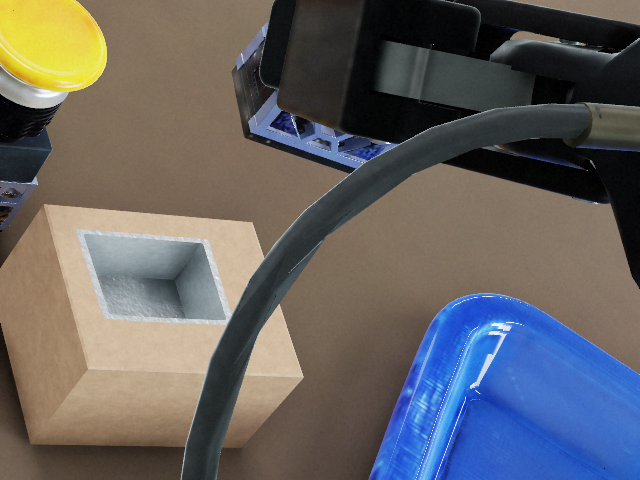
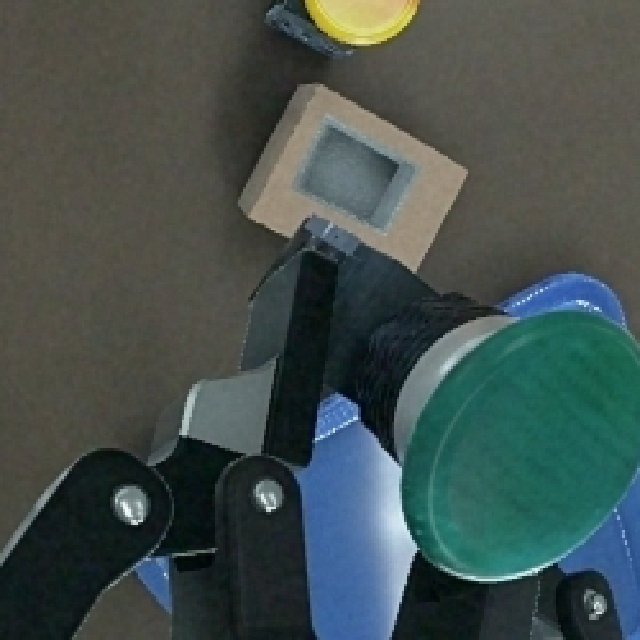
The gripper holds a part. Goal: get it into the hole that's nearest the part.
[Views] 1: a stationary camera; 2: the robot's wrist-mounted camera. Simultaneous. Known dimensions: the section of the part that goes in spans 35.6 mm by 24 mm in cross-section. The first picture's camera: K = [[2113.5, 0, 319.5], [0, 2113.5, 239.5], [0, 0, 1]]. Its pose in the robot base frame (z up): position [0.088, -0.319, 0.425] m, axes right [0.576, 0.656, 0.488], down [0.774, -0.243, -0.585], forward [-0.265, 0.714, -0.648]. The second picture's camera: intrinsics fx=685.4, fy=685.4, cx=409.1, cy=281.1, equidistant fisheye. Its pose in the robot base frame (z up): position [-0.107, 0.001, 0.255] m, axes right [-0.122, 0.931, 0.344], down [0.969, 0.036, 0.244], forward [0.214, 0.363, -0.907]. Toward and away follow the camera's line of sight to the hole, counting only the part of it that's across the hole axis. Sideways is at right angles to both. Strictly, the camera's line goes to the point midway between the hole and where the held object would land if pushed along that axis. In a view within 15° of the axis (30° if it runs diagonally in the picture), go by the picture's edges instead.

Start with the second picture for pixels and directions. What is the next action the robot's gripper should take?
Tilt the part's tail end 5 deg to the left, pivoting on its leading end. Turn it 11 deg anticlockwise, as seen from its tail end. Shift the part 35 mm to the right and 15 mm toward the top of the picture. Then guide it straight in.
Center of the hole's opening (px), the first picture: (155, 277)
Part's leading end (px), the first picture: (297, 126)
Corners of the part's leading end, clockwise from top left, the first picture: (229, 71), (350, 115), (364, 181), (240, 138)
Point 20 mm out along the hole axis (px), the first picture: (187, 236)
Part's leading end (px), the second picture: (335, 300)
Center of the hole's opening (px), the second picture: (356, 176)
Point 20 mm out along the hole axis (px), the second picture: (372, 182)
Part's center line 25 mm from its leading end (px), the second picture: (379, 336)
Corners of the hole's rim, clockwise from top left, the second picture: (329, 119), (416, 168), (382, 231), (294, 186)
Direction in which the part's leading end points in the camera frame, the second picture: [-0.43, -0.25, 0.87]
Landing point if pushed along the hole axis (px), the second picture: (266, 223)
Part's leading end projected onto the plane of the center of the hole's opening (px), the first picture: (111, 365)

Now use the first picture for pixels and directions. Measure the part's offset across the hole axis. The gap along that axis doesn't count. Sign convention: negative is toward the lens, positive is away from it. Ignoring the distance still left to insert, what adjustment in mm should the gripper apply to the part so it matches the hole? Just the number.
37
